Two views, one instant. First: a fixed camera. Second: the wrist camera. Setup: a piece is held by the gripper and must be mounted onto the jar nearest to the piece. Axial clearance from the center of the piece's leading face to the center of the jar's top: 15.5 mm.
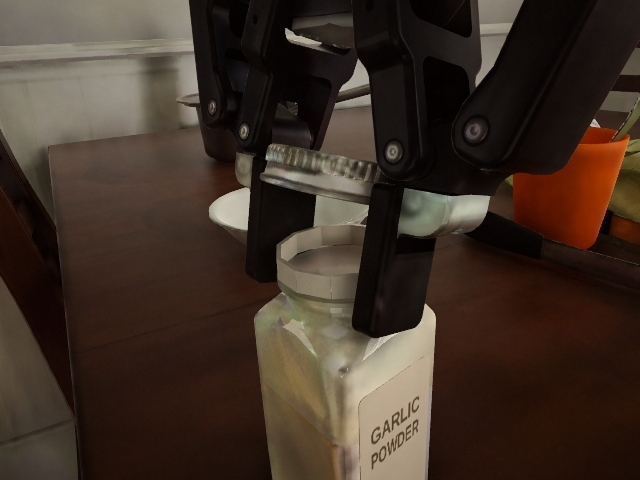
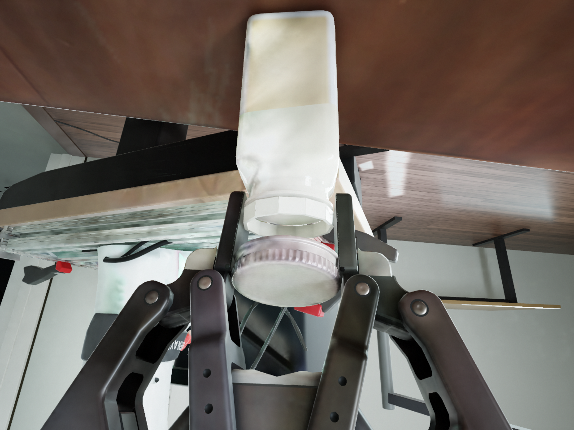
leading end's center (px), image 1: x=339, y=194
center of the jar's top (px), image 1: x=341, y=246
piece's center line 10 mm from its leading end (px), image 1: x=346, y=158
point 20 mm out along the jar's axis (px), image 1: x=339, y=178
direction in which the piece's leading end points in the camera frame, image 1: [-0.19, 0.97, 0.17]
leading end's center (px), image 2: x=286, y=264
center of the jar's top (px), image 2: x=288, y=228
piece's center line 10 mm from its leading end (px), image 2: x=285, y=287
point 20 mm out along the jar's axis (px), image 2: x=286, y=275
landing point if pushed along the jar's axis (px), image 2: x=287, y=228
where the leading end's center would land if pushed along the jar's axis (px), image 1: x=341, y=246
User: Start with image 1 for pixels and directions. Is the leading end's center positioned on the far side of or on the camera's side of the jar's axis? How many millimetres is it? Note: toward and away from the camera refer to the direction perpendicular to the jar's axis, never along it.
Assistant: 0.0 mm
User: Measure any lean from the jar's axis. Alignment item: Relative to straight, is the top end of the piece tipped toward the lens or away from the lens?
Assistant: The top end is tipped 13° away from the lens.
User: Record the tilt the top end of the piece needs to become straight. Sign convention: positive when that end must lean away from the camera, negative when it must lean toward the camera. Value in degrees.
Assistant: -13°
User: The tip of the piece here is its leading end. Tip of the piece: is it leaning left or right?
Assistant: Left.
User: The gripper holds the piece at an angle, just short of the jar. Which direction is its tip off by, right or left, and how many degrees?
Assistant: Left, 13 degrees
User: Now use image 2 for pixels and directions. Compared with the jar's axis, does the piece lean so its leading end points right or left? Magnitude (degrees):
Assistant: right, 1 degree
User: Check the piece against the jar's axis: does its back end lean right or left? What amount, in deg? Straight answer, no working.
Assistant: left, 1 degree
